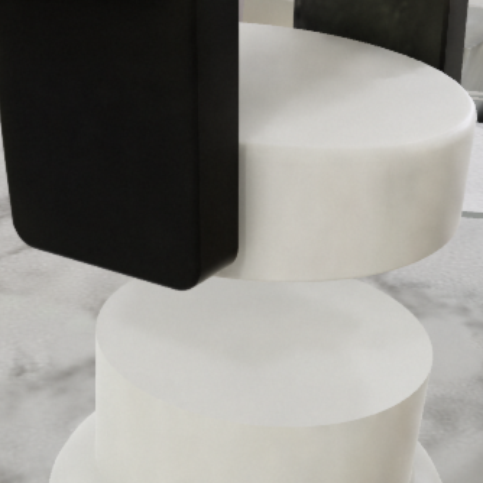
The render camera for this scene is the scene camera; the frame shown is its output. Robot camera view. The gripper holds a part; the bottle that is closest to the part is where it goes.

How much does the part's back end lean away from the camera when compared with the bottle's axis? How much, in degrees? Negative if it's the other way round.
0
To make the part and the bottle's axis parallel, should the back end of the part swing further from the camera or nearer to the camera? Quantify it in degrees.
0 degrees
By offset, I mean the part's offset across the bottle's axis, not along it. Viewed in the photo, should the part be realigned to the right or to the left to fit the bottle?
Right
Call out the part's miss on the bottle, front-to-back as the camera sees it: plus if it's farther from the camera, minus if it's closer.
+2 mm
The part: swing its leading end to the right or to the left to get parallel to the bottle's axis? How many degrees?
0 degrees
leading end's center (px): (258, 191)
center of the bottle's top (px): (268, 330)
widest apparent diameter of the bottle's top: 338 px
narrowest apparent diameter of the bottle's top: 164 px
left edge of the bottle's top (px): (97, 314)
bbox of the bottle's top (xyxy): [95, 257, 432, 425]
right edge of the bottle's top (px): (434, 345)
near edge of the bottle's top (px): (261, 425)
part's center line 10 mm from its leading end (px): (264, 107)
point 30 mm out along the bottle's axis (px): (292, 87)
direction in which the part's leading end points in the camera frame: [-0.13, 0.86, 0.49]
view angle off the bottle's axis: 61 degrees
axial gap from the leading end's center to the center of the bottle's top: 17 mm
